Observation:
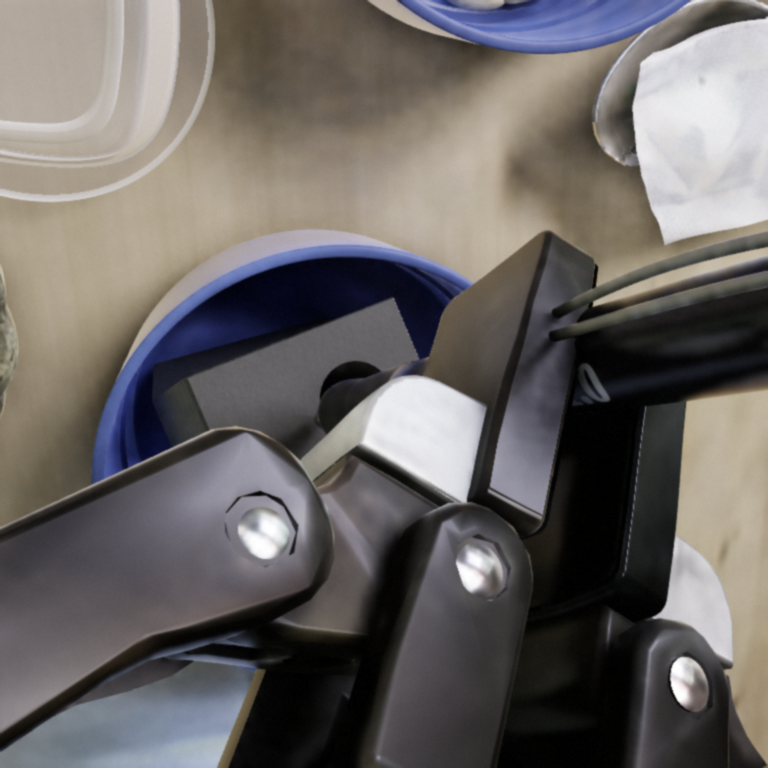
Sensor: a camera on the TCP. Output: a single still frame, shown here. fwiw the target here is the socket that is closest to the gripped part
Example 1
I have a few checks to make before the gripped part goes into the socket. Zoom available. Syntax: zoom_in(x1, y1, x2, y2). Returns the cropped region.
zoom_in(210, 220, 520, 530)
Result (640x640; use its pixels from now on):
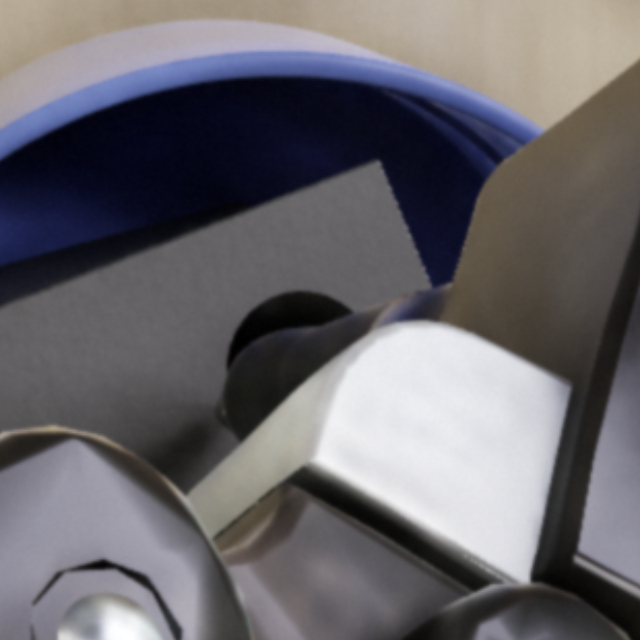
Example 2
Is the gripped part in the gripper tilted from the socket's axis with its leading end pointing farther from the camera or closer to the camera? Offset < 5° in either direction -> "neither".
neither
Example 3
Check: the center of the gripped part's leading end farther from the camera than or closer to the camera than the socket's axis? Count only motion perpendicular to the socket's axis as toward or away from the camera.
closer
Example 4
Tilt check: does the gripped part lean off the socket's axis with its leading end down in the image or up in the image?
up
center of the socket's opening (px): [306, 374]
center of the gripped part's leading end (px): [228, 411]
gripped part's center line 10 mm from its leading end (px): [263, 403]
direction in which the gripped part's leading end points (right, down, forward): [-0.39, 0.11, 0.91]
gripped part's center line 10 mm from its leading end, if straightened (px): [264, 400]
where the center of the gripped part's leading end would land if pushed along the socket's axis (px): [219, 413]
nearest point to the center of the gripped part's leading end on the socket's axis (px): [315, 371]
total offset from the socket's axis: 10.3 mm
